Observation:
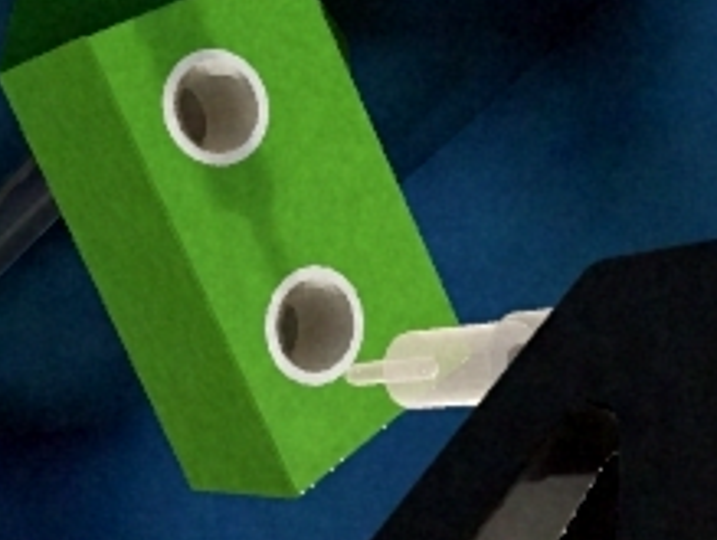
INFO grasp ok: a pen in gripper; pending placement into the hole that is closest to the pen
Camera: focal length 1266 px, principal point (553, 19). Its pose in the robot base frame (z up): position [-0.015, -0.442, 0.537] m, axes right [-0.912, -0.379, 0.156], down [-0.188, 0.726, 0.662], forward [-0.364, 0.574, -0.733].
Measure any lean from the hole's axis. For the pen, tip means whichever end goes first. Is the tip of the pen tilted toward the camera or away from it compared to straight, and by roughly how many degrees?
Toward the camera, 4°

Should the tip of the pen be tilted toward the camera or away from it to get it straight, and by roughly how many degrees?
Away from the camera, 4°

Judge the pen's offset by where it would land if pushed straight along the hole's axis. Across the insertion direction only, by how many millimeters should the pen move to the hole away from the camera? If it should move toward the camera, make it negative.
-1.8 mm

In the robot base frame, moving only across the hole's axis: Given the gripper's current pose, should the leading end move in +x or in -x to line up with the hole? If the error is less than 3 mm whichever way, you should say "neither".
neither

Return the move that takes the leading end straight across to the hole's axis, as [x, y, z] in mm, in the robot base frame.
[2.3, -3.0, -3.5]

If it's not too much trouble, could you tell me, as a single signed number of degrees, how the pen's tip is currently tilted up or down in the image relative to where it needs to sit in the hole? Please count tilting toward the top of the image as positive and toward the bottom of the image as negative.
-2°

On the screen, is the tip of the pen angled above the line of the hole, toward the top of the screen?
No

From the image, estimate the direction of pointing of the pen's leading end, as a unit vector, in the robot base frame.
[0.41, 0.81, -0.42]

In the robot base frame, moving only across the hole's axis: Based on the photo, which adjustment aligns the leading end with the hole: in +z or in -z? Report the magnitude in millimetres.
3.5 mm -z

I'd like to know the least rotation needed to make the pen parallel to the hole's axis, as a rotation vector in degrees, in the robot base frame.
[-2, 3, 3]
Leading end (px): (349, 374)
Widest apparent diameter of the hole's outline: 95 px
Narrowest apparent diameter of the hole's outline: 78 px
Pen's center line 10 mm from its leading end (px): (419, 369)
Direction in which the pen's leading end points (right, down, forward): [-0.75, 0.23, 0.62]
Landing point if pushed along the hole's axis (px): (331, 375)
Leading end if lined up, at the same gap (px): (333, 323)
